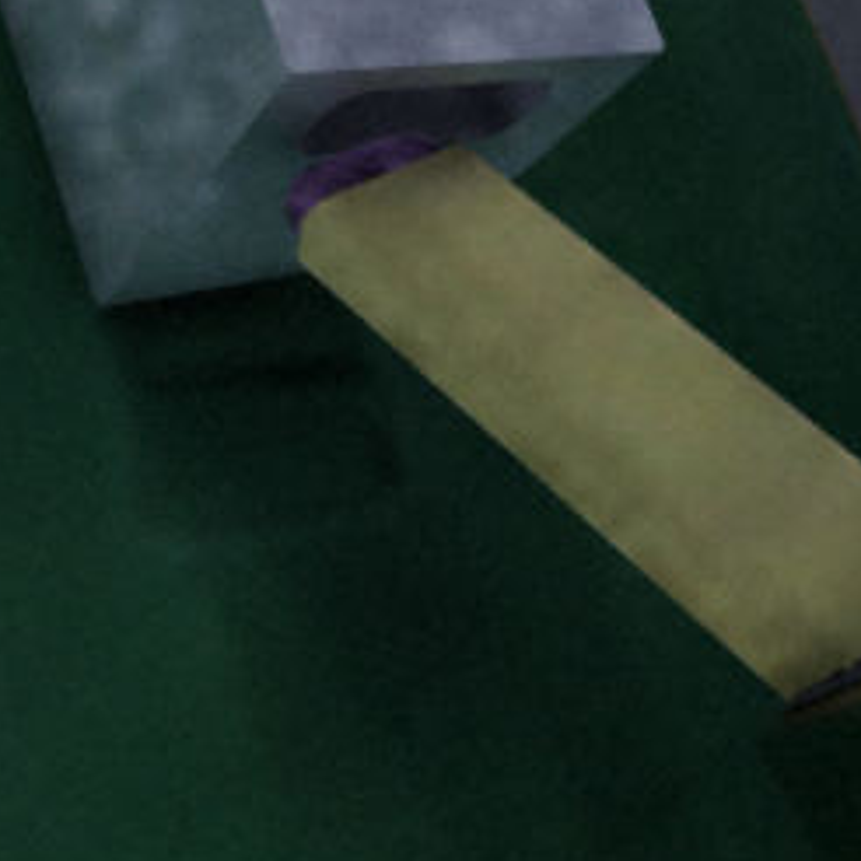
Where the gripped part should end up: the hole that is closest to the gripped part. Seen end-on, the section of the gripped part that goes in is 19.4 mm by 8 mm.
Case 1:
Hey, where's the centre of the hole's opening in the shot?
(431, 116)

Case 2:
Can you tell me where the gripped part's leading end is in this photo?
(345, 168)

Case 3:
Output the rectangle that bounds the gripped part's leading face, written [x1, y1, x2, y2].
[273, 123, 412, 214]

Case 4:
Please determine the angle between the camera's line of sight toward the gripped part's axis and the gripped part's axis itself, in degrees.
55

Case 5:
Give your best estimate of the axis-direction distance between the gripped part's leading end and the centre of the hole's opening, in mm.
3.0

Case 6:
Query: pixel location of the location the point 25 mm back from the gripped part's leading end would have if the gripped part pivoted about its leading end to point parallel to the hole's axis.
(435, 415)

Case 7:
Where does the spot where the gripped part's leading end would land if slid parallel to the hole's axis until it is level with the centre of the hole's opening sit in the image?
(334, 139)

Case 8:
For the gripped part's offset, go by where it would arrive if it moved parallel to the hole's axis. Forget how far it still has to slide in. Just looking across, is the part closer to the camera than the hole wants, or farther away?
closer

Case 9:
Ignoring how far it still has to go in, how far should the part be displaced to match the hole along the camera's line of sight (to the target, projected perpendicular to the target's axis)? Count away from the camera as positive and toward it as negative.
+2.2 mm

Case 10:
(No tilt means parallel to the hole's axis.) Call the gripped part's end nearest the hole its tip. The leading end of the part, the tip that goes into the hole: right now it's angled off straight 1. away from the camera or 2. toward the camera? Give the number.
1

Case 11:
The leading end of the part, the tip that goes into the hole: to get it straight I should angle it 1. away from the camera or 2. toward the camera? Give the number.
2

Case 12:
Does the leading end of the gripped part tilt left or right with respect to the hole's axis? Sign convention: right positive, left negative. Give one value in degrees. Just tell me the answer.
-25

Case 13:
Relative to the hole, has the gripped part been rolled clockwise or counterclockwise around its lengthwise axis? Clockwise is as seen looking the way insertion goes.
Counterclockwise

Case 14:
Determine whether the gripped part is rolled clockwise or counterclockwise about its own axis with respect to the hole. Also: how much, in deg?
5° counterclockwise

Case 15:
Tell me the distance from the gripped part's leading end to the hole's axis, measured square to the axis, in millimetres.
9.3

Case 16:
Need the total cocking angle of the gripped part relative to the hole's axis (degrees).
31
